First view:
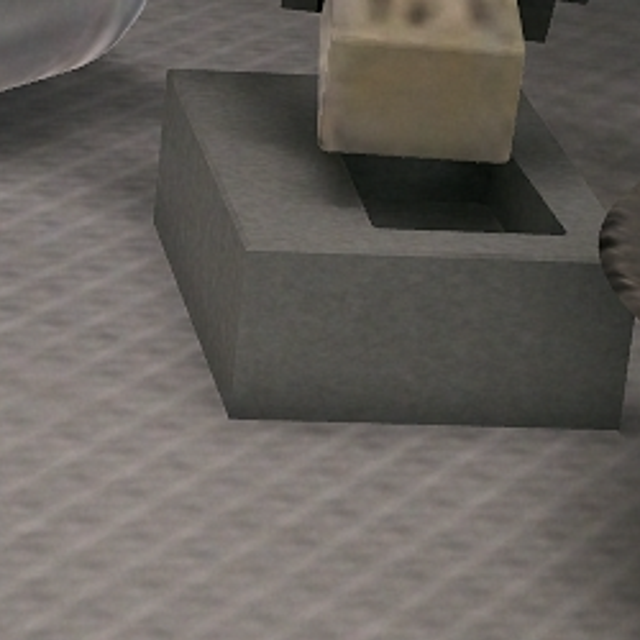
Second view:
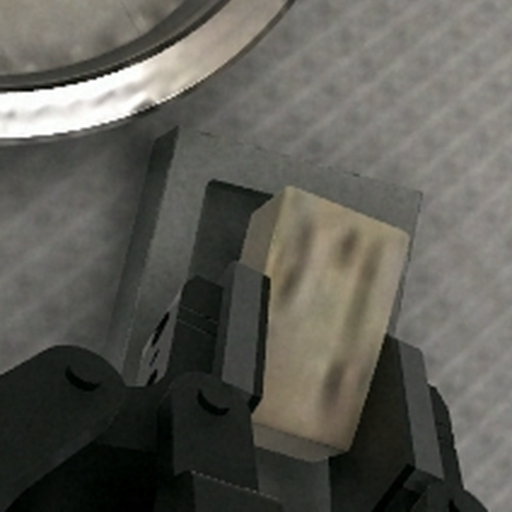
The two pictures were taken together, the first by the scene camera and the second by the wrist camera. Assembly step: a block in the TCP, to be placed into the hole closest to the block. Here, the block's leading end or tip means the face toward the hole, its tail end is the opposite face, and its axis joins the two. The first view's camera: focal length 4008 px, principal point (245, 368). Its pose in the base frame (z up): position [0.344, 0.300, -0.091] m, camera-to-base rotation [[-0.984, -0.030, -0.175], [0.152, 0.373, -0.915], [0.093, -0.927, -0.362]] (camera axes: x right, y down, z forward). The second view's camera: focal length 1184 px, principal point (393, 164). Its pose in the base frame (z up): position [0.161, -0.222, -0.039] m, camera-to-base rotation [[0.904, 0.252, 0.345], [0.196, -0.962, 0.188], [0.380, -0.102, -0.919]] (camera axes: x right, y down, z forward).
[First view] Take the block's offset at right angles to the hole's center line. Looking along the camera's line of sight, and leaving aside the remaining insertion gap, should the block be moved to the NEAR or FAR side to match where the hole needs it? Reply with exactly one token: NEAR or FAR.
NEAR

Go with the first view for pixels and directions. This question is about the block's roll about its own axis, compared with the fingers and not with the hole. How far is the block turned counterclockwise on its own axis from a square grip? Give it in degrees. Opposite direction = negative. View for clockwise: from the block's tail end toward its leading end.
6

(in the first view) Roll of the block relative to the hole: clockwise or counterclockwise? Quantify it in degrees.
clockwise, 7°

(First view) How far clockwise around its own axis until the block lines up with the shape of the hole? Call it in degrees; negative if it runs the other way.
-7

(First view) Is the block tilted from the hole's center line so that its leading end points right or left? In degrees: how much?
left, 1°

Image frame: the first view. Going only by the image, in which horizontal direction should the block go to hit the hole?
Rightward

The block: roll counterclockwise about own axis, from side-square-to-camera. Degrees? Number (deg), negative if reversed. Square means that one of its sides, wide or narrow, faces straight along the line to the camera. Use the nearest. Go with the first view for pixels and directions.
6

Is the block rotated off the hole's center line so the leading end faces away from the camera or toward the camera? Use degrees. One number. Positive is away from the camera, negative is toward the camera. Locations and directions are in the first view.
13

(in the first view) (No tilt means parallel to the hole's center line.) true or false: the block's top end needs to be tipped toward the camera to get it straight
false
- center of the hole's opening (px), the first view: (440, 178)
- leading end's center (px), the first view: (406, 78)
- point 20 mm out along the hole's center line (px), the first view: (456, 39)
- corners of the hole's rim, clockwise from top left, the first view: (319, 125), (501, 132), (569, 235), (374, 228)
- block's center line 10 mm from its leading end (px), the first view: (414, 14)
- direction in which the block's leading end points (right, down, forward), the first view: [-0.09, 0.82, 0.57]
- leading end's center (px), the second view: (286, 336)
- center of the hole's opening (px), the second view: (248, 301)
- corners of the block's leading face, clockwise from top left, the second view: (252, 210), (370, 256), (321, 468), (190, 426)
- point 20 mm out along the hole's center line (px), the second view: (278, 302)
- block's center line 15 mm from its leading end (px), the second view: (318, 320)
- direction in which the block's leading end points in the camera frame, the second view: [-0.45, 0.31, 0.84]
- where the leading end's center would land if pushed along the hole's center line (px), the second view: (267, 334)
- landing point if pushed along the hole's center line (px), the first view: (396, 164)
